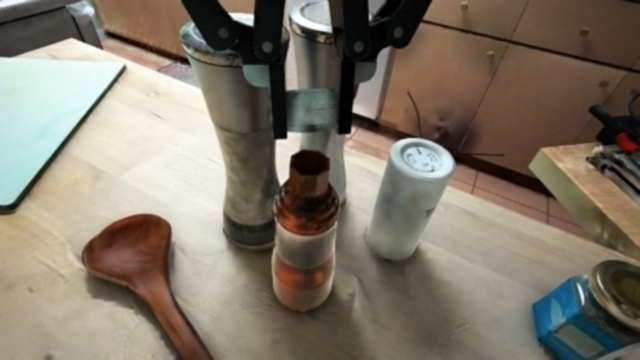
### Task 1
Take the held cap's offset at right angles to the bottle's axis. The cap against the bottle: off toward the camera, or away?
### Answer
away
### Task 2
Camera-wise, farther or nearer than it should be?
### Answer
Farther
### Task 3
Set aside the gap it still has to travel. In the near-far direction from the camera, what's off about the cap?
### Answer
It's too far from the camera.
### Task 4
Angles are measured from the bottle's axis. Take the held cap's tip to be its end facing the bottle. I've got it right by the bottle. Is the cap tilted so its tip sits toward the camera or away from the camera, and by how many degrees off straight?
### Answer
Tip toward the camera, 27.8°
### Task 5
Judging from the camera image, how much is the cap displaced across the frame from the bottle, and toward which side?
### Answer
0.9 mm toward the left
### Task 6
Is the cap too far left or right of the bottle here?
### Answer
left
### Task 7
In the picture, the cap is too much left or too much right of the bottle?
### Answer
Too much left
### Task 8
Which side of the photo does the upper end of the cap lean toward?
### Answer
The left.
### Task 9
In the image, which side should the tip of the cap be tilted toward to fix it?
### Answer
Left
